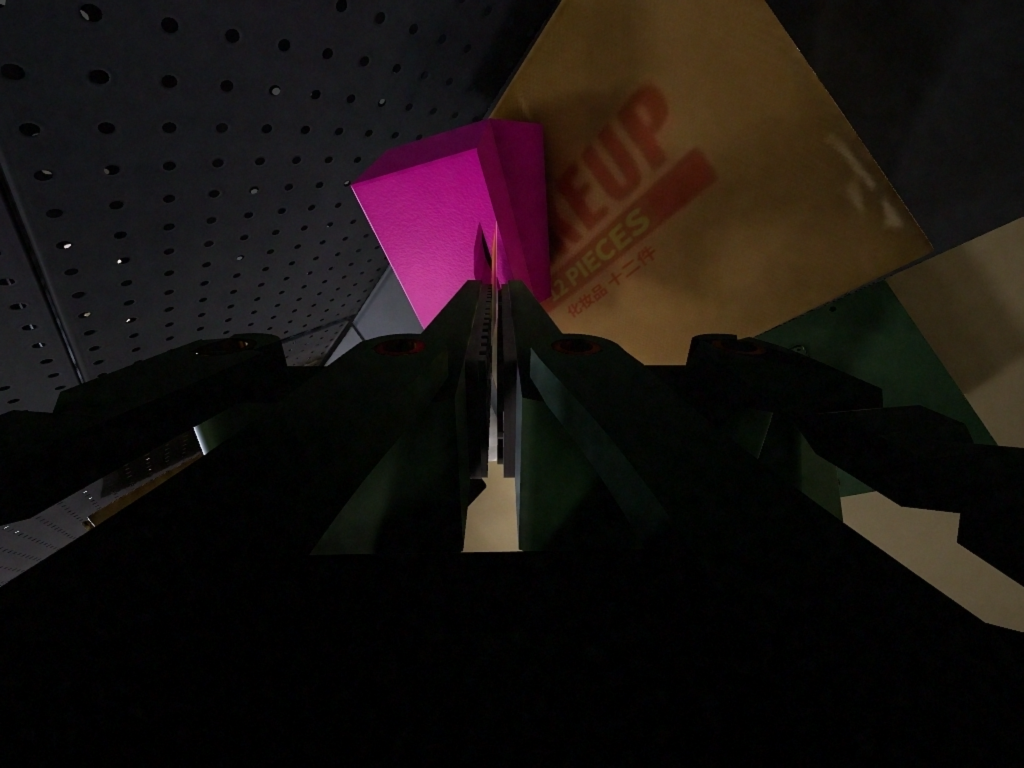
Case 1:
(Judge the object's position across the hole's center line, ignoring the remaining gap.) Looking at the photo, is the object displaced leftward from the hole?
No
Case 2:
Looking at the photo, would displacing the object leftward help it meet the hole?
Yes
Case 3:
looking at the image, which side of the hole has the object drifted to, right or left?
right
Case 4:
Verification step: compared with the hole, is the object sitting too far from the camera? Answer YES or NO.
NO
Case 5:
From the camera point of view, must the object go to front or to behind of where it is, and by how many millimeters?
To behind, 6.4 mm
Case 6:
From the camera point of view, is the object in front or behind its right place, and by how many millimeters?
In front, 6.4 mm
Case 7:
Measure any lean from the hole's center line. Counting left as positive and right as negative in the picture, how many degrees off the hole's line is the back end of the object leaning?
-5°
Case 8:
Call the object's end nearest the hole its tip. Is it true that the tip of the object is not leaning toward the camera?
No
